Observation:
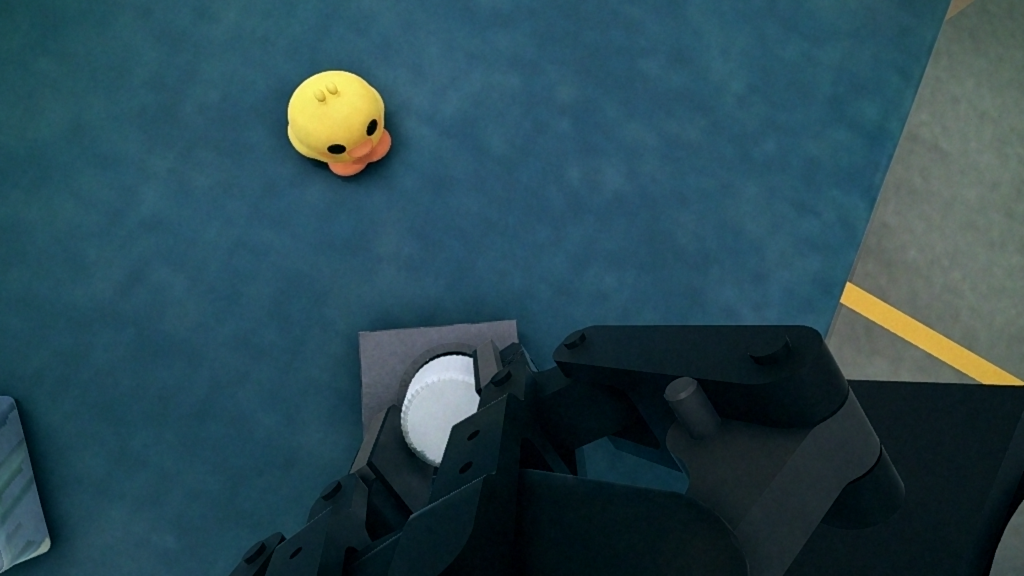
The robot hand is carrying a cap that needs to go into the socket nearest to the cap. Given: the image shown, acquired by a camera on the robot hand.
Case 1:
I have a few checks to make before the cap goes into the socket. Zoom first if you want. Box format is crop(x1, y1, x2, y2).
crop(400, 320, 560, 480)
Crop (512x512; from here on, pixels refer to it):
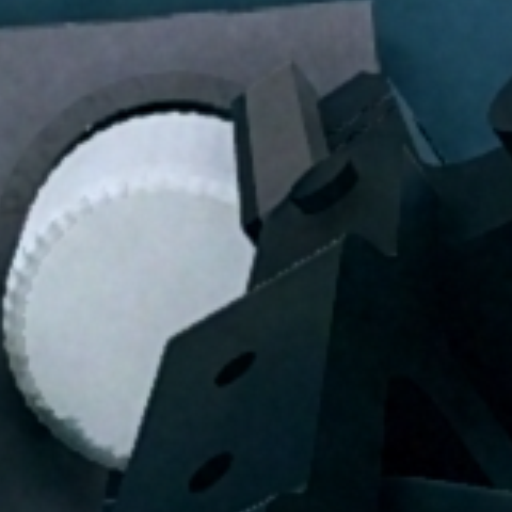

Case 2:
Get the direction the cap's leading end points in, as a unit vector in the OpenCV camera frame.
[-0.07, -0.15, 0.99]

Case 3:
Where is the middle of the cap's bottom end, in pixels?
[176, 259]

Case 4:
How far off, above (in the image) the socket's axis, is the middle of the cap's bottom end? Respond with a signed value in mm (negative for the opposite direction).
0

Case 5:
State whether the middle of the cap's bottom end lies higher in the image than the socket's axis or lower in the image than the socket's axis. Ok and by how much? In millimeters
0 mm

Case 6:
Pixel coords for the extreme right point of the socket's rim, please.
[325, 251]

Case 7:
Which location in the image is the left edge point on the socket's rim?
[18, 253]

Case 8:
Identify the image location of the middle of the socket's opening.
[173, 252]

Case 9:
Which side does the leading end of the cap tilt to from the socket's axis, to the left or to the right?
right

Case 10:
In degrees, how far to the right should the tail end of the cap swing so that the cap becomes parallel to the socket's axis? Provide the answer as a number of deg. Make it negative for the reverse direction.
2

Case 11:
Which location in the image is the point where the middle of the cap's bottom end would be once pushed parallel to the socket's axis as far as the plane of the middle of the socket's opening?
[175, 255]

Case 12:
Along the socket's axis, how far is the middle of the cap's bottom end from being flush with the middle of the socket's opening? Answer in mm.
Unclear when looking along the axis: probably 0 to 15 mm. A side view would settle it.

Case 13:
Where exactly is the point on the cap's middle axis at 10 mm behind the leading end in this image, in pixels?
[171, 298]

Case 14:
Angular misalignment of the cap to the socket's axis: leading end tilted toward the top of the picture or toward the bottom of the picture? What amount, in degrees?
17° up

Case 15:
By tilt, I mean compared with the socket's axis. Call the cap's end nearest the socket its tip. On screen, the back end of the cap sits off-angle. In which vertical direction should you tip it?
Up

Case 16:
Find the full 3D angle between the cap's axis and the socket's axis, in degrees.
17
